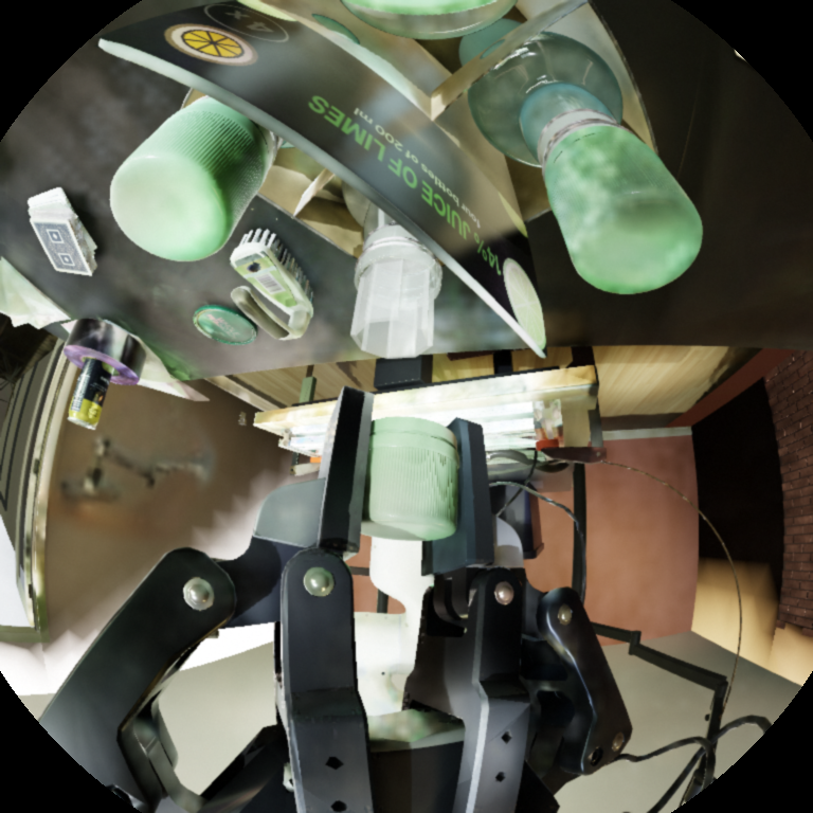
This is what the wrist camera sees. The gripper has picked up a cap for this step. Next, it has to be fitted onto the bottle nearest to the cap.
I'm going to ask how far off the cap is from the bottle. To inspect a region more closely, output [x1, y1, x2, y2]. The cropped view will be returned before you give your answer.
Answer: [190, 300, 530, 640]
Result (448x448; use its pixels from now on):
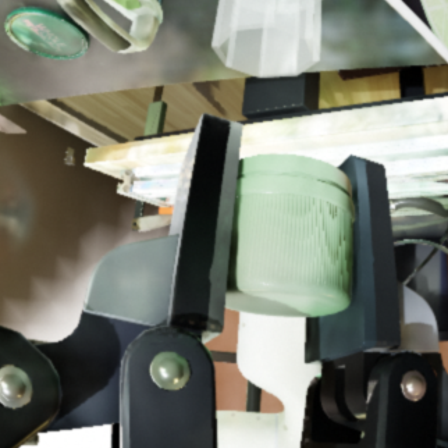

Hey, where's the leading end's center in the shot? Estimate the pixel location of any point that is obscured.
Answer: [285, 186]

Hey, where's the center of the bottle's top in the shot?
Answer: [266, 53]

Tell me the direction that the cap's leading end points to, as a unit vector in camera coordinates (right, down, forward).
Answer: [0.06, -0.84, 0.54]

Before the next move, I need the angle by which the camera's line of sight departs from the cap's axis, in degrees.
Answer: 64

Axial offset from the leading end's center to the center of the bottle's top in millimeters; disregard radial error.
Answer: 23.2 mm

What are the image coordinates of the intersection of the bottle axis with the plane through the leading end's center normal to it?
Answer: [255, 171]

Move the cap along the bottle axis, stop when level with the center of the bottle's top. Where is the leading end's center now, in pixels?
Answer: [292, 77]

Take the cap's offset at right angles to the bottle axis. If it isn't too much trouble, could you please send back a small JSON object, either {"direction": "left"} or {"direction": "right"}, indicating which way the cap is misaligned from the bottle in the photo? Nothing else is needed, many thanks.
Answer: {"direction": "right"}

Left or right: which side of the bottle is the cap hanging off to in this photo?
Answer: right

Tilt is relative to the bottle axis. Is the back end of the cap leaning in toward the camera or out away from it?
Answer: toward

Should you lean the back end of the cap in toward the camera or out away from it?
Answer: away

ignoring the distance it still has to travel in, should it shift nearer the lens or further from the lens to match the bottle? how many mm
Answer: nearer the lens, 9.1 mm

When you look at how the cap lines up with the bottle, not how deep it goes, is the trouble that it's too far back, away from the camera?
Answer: Yes

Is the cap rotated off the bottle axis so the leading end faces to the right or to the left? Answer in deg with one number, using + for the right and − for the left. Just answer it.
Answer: 1
